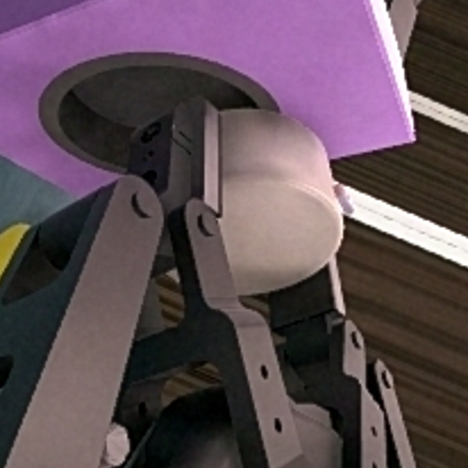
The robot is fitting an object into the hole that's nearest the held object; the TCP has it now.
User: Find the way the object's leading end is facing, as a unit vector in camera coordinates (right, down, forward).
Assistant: [-0.08, -0.73, 0.68]
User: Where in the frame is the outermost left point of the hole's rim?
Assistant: (60, 126)
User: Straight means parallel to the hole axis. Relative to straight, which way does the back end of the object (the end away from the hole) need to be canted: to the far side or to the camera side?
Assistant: Far side
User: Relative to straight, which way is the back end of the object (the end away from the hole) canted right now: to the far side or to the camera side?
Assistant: Camera side
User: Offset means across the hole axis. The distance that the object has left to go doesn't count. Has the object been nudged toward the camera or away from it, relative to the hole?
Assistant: Away from it
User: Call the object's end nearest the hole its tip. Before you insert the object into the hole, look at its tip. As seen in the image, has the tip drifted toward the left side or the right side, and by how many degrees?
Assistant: The left side, 2 degrees
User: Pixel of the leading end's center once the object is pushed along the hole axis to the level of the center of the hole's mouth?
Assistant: (240, 153)
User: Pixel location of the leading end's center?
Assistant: (240, 175)
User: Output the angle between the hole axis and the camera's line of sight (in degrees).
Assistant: 59
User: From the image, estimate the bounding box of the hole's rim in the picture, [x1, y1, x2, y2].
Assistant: [57, 65, 264, 173]
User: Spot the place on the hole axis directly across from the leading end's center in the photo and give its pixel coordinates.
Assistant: (162, 152)
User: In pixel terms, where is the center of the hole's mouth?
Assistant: (163, 128)
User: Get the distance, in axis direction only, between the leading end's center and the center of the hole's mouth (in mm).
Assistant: 8.0
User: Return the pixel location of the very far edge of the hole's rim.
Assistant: (168, 173)
